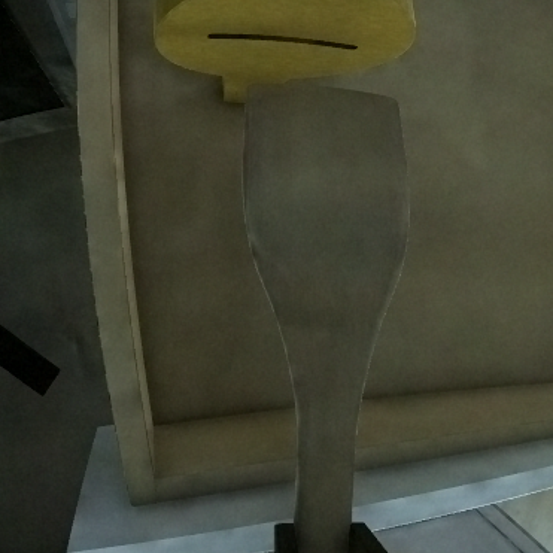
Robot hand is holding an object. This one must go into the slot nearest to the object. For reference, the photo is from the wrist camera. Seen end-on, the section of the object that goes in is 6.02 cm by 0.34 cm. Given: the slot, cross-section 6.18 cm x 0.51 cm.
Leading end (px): (324, 86)
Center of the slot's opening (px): (285, 39)
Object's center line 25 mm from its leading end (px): (326, 137)
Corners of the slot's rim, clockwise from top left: (208, 33), (359, 46), (354, 50), (206, 38)
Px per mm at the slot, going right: 2.5
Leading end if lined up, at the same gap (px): (289, 89)
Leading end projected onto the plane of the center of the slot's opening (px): (319, 35)
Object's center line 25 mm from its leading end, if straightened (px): (327, 143)

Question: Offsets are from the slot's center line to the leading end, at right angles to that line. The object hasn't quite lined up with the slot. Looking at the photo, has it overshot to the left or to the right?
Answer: It has overshot to the right.

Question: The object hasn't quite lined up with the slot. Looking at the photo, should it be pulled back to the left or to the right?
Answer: It should be pulled back to the left.

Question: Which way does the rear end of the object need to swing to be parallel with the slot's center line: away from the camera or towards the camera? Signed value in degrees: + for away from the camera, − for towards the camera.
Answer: 15

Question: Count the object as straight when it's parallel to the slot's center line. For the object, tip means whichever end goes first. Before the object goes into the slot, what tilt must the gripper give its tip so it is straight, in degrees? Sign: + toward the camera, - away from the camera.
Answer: +15°

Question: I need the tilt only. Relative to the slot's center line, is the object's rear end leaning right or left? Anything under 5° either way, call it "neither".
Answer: neither

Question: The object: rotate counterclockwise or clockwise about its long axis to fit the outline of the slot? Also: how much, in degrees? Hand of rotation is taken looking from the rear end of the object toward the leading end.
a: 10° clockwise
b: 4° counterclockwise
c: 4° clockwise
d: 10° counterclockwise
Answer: a
